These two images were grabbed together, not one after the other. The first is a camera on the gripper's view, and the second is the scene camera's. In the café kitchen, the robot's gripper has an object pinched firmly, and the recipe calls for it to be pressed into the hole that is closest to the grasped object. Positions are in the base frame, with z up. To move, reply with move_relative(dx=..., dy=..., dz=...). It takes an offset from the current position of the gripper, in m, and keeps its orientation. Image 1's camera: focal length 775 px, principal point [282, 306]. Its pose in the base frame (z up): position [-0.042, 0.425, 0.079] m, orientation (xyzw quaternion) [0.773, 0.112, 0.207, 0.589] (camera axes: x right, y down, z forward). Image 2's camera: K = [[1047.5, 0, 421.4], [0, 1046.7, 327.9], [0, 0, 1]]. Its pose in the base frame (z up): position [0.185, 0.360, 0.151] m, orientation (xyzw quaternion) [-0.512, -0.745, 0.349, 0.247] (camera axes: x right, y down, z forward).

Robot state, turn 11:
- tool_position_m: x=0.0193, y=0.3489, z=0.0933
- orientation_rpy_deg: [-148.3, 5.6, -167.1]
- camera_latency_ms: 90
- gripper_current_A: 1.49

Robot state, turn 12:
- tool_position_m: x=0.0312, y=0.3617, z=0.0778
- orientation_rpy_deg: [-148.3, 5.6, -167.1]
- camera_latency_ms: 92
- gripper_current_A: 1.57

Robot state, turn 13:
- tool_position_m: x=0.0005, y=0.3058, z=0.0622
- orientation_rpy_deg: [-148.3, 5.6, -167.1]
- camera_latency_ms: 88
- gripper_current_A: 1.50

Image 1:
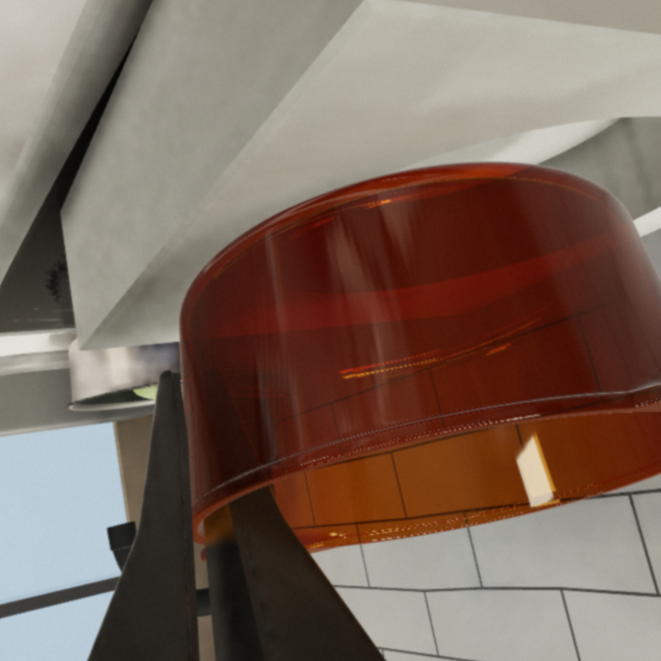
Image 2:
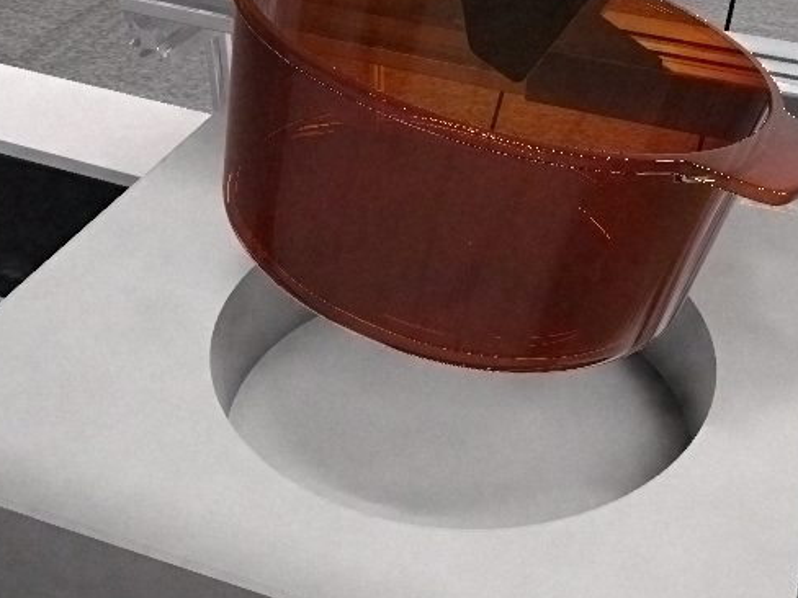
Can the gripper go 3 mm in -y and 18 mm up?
move_relative(dx=0.0000, dy=-0.0030, dz=0.0180)
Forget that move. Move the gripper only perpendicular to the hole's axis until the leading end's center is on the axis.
move_relative(dx=0.0159, dy=0.0072, dz=0.0000)
